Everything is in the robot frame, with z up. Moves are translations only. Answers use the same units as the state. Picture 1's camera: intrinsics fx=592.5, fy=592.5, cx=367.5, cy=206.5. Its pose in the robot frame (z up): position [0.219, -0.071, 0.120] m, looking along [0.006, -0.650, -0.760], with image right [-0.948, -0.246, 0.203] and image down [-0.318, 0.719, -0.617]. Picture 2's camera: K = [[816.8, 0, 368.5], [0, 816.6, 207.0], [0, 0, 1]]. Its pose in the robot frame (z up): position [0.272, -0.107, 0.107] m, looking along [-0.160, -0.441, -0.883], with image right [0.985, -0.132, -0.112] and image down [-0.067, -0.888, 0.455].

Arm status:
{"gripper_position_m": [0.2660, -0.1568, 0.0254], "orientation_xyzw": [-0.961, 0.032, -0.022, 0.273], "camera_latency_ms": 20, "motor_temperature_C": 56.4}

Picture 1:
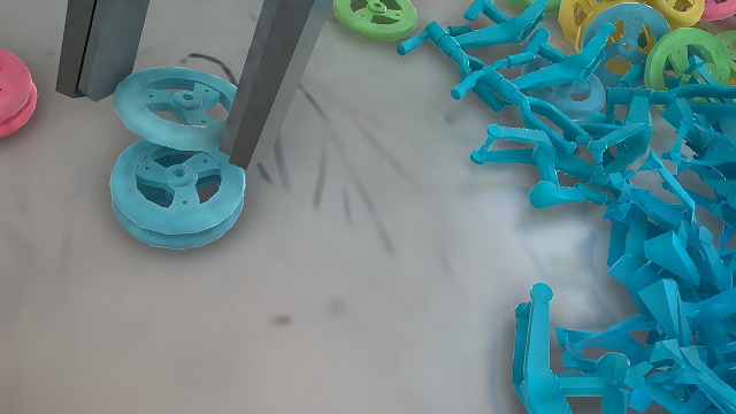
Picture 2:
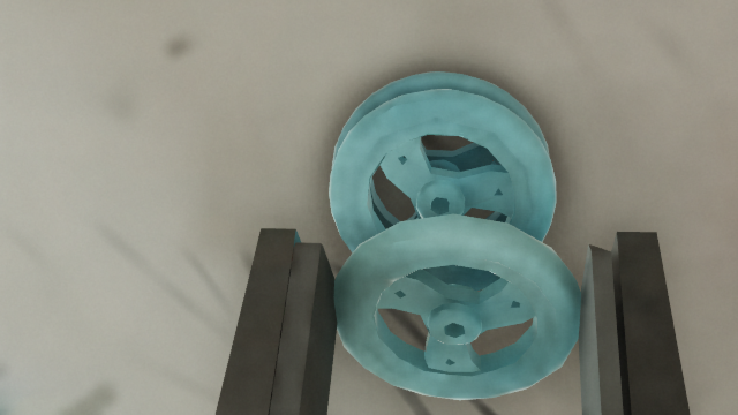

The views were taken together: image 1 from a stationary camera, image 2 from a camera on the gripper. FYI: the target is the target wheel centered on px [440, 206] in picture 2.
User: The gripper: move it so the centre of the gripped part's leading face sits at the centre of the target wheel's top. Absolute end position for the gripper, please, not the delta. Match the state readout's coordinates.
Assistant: [0.2644, -0.1493, 0.0142]
